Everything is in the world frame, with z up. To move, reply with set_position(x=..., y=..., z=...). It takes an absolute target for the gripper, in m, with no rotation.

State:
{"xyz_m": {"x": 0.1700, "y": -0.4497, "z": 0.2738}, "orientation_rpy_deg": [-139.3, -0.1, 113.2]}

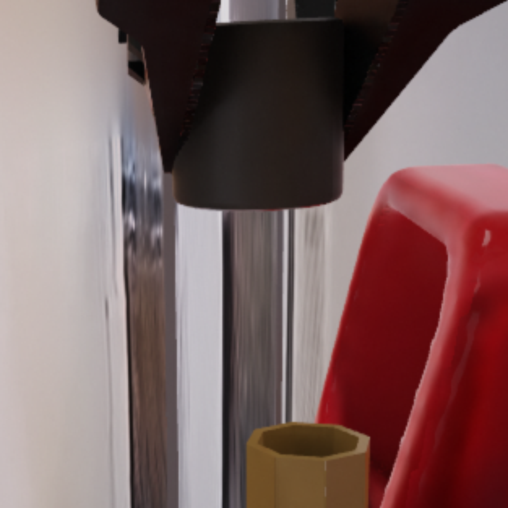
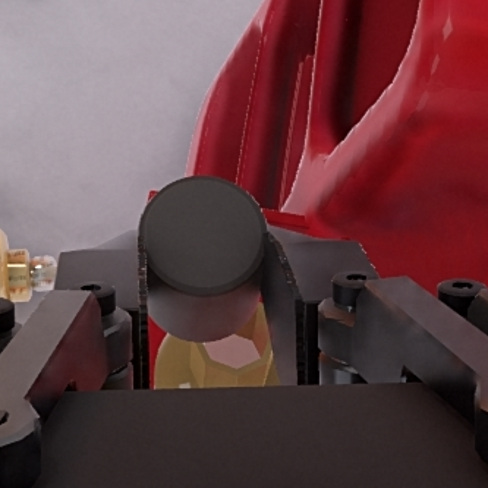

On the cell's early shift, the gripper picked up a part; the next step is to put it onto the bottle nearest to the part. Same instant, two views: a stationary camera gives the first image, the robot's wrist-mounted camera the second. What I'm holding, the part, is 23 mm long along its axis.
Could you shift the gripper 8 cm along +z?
set_position(x=0.1700, y=-0.4497, z=0.3538)
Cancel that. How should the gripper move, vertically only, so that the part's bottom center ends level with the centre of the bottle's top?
set_position(x=0.1700, y=-0.4497, z=0.2391)
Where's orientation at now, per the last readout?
[-139.3, -0.1, 113.2]
